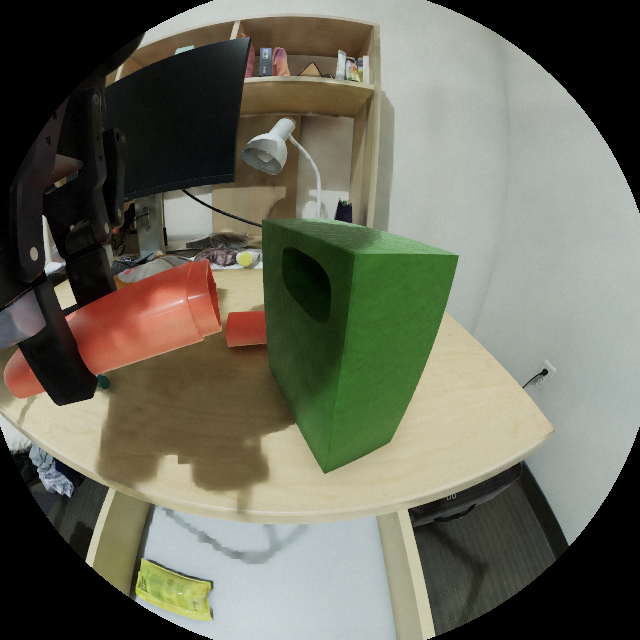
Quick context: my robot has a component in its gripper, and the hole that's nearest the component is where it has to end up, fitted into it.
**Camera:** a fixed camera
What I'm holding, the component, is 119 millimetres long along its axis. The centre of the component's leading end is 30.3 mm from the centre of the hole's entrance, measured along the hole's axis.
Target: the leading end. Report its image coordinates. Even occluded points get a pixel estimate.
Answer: (213, 289)

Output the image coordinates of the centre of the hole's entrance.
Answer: (300, 279)

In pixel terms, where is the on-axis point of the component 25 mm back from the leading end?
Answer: (150, 311)

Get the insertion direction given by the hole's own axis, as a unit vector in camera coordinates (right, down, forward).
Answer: [0.89, -0.17, 0.41]

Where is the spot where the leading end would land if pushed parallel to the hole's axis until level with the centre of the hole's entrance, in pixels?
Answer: (293, 278)

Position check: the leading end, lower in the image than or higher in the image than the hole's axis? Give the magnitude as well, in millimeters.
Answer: 1 mm higher

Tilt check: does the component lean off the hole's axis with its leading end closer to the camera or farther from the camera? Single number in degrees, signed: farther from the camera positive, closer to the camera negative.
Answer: -4

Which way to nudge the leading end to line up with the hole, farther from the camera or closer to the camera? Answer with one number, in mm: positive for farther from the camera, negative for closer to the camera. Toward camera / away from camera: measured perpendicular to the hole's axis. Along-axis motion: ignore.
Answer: -7

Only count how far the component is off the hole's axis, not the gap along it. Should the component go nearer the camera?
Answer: Yes

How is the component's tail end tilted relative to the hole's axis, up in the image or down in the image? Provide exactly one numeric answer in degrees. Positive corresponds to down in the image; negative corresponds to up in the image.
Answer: 8

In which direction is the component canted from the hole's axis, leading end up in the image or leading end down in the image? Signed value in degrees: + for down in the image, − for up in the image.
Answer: -8
